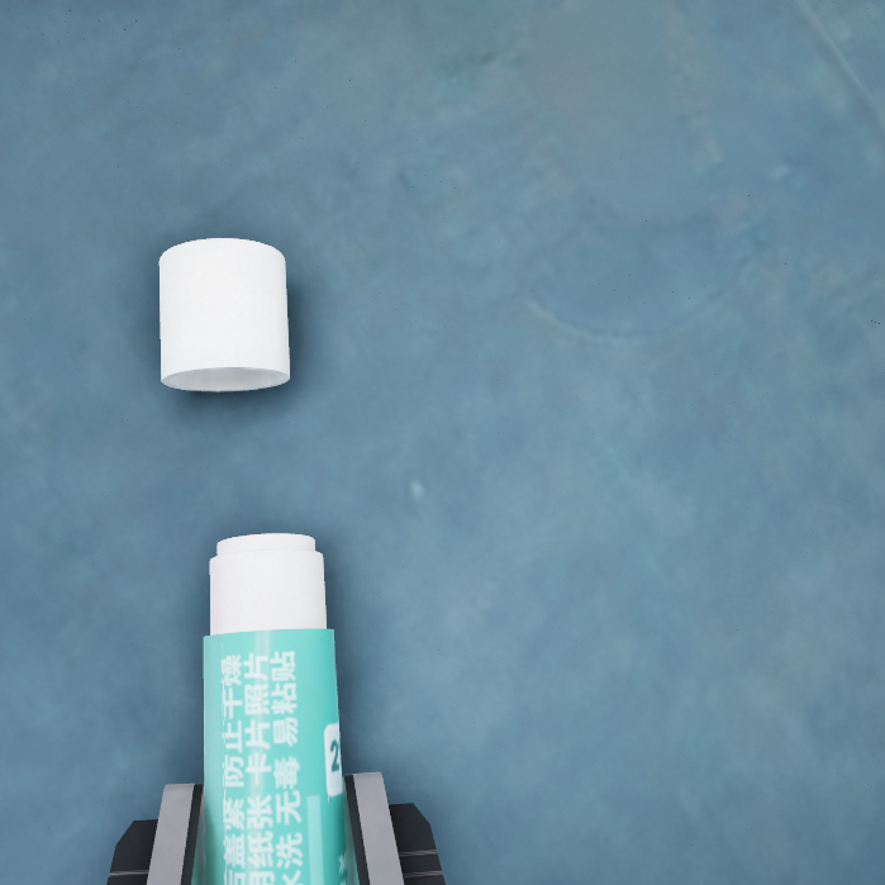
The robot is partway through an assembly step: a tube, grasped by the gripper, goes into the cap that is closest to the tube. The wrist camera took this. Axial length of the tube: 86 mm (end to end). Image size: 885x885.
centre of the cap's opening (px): (226, 380)
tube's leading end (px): (266, 541)
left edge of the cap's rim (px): (169, 382)
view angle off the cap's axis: 79°
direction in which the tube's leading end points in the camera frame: [-0.06, -0.95, 0.32]
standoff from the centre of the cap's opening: 32 mm
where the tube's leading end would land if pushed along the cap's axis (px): (260, 379)

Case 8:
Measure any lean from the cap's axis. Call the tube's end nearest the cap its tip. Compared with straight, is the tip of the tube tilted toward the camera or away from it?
The tip is tilted 9° away from the camera.

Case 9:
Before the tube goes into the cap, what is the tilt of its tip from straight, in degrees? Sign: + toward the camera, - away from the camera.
-9°

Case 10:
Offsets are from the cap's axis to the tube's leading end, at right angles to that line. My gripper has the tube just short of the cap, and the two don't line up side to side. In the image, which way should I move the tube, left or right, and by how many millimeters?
Left, 7 mm

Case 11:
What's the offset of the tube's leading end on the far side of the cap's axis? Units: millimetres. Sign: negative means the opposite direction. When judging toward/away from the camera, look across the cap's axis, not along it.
0
